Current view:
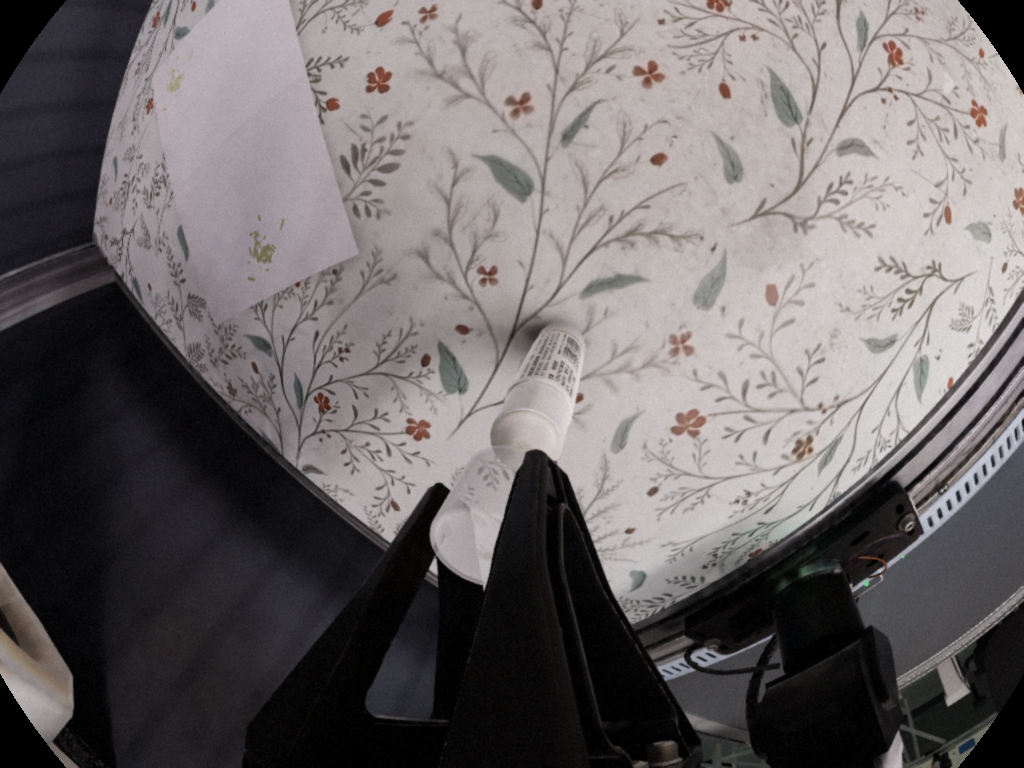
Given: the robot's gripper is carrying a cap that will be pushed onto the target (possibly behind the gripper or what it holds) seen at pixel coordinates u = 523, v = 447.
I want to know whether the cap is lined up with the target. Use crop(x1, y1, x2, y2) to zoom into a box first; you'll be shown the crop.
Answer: crop(440, 420, 640, 620)
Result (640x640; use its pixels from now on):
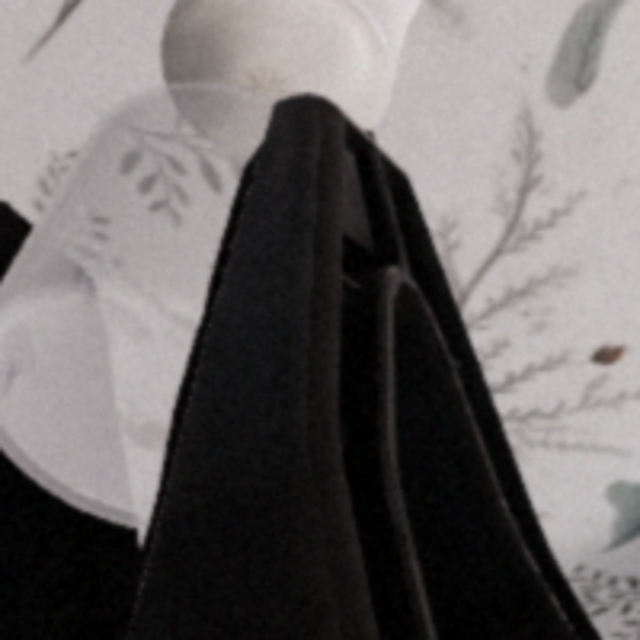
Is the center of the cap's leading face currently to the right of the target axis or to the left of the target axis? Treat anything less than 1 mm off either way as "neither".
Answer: neither
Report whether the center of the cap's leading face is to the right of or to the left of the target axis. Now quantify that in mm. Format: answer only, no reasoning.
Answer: 0 mm
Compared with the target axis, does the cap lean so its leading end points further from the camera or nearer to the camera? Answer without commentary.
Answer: further
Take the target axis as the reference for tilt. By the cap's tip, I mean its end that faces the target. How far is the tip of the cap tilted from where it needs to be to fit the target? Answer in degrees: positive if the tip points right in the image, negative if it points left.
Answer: +2°
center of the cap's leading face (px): [221, 213]
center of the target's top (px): [266, 88]
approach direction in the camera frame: [0.23, -0.43, 0.87]
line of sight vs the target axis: 37°
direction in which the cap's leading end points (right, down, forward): [0.24, -0.37, 0.90]
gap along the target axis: 19 mm
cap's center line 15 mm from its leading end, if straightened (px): [174, 337]
